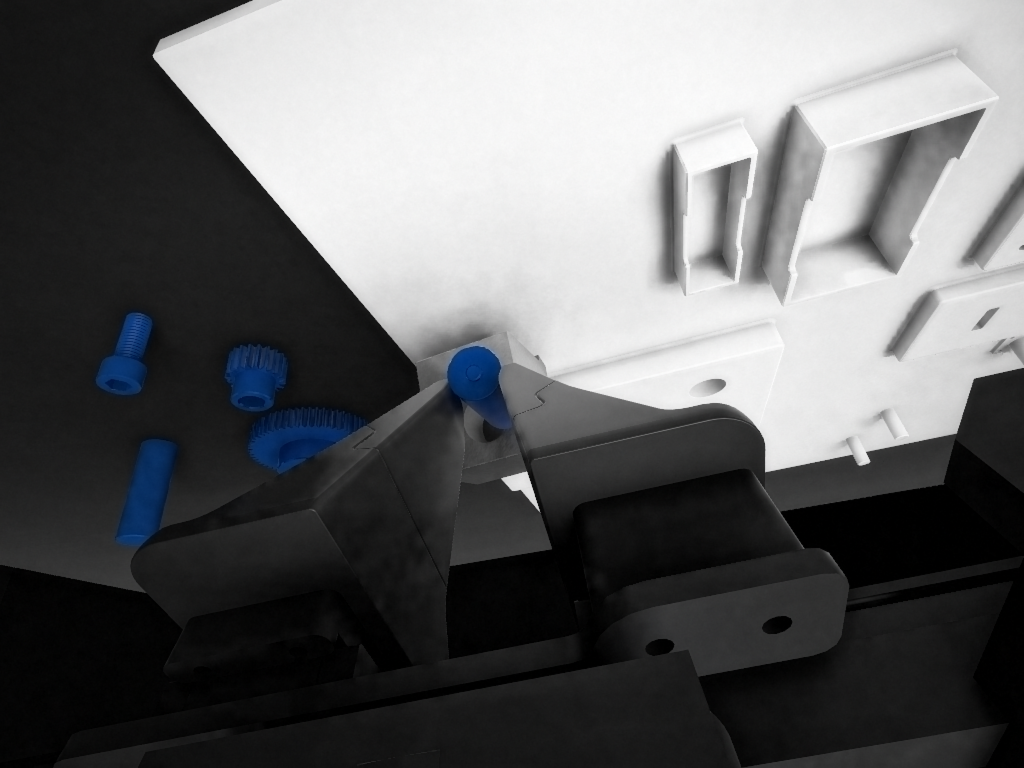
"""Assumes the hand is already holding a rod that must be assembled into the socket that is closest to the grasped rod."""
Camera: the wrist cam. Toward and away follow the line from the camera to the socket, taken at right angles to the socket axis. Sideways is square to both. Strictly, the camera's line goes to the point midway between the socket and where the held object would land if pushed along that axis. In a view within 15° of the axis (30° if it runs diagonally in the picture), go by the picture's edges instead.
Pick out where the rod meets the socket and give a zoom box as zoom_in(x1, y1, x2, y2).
zoom_in(400, 330, 590, 520)
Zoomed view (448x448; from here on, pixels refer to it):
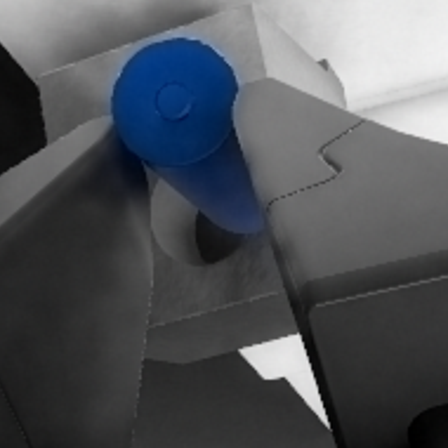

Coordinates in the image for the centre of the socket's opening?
(201, 207)

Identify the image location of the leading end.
(245, 185)

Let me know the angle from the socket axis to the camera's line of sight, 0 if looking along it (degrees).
25

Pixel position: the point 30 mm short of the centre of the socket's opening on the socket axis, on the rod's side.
(111, 165)

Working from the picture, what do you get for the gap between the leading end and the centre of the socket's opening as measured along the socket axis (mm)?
1.6

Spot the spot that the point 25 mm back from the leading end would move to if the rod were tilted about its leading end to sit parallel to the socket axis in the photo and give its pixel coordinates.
(176, 147)

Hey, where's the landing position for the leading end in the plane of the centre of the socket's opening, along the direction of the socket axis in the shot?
(249, 187)

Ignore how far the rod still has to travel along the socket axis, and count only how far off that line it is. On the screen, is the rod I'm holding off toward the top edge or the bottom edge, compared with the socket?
top

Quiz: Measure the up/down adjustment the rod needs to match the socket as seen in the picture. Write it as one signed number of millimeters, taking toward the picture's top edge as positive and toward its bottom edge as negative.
-5.9 mm

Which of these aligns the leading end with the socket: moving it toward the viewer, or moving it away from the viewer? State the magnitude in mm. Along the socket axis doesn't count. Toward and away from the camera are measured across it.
5.4 mm away

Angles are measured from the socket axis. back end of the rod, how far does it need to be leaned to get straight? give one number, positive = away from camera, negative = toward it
+11°
